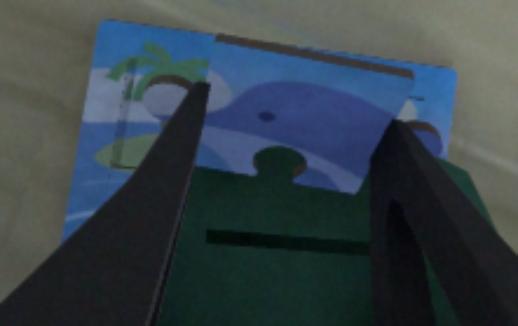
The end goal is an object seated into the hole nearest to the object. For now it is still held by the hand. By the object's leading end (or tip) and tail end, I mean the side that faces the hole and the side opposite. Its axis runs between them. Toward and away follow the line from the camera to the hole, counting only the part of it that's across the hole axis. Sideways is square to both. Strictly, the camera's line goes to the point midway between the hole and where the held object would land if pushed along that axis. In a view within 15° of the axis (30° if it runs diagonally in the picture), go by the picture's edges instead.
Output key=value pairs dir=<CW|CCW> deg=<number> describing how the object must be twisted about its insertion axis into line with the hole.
dir=CCW deg=6

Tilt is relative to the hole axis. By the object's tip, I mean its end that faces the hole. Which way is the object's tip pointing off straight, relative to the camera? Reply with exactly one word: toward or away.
away

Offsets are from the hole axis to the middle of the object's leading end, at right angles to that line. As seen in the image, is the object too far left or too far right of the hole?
Too far left

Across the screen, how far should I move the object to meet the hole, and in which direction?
21.0 mm to the right

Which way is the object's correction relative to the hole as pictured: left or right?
Right
